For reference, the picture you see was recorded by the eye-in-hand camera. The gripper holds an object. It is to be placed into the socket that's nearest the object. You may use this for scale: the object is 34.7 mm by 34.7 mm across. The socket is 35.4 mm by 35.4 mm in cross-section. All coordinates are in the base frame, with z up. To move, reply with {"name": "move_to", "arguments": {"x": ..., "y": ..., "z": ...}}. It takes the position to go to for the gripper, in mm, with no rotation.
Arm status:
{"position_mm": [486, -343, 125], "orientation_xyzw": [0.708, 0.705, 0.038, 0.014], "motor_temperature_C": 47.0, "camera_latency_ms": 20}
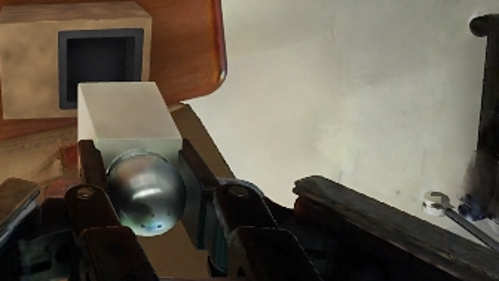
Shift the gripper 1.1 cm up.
{"name": "move_to", "arguments": {"x": 486, "y": -343, "z": 136}}
